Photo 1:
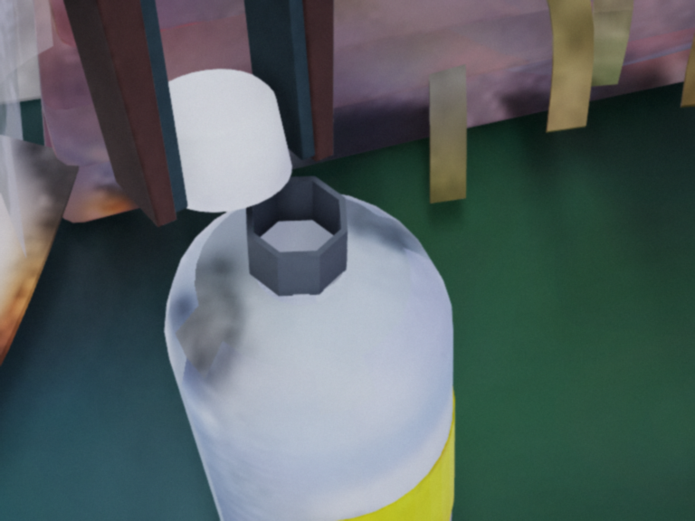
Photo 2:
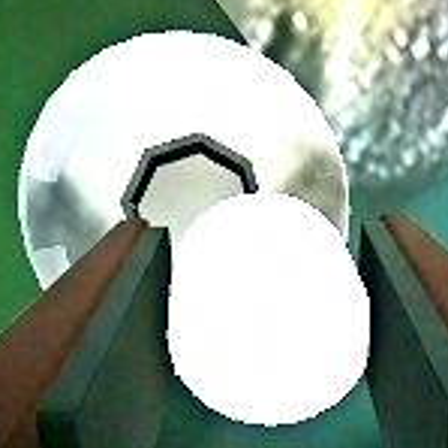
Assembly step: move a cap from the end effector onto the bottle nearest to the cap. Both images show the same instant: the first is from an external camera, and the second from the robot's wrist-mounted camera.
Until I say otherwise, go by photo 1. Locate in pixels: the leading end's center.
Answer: [227, 174]
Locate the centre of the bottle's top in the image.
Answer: [296, 215]
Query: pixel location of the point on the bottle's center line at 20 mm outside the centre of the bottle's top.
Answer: [295, 156]
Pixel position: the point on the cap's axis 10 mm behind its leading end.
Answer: [220, 135]
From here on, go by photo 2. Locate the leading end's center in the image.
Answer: [262, 285]
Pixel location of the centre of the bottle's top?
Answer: [193, 209]
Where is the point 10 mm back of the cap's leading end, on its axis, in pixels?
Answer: [263, 310]
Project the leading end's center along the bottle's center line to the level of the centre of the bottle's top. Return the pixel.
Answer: [259, 283]
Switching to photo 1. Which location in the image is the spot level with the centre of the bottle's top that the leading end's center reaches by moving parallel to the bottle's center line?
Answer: [229, 198]
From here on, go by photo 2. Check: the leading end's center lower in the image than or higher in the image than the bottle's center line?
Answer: lower
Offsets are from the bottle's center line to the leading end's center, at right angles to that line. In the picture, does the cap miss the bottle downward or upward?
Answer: It misses downward in the picture.
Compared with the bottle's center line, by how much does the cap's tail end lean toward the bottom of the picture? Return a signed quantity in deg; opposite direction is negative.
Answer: 18.7
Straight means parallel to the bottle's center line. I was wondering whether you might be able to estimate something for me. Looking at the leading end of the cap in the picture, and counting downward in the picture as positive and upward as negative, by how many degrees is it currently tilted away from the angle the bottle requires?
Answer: -18.7°
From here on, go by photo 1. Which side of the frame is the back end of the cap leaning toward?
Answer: Left
